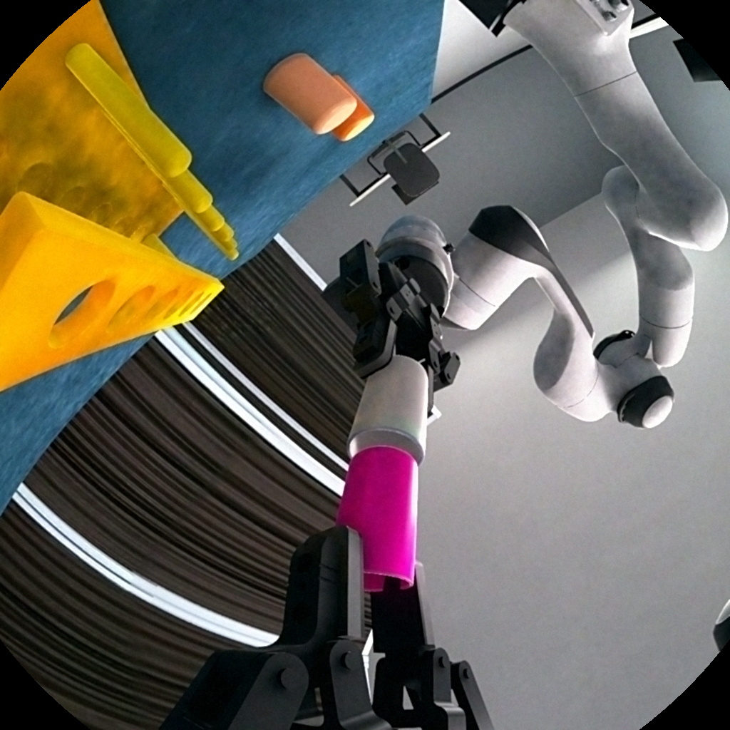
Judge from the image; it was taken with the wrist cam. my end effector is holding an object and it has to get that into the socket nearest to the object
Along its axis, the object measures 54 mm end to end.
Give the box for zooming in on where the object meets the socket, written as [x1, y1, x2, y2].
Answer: [270, 380, 550, 660]
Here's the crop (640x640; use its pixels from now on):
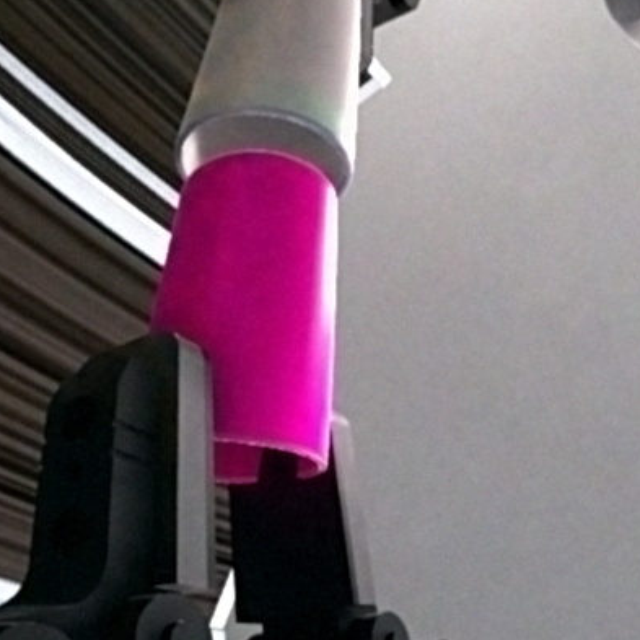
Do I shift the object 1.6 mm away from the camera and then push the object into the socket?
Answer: No. Swing the object's back end 4 deg left, pivoting on its leading end. Then make that move, and push it straight in.
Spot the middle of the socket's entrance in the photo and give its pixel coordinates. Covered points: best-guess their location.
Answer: [262, 169]
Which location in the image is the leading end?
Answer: [260, 187]
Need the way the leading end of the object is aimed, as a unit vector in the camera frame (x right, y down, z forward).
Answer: [0.11, -0.60, 0.79]
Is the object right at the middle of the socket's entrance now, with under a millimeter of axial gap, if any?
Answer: No
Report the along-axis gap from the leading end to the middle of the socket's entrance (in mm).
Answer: 5.6 mm
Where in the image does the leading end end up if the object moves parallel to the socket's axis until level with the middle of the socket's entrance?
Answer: [264, 165]
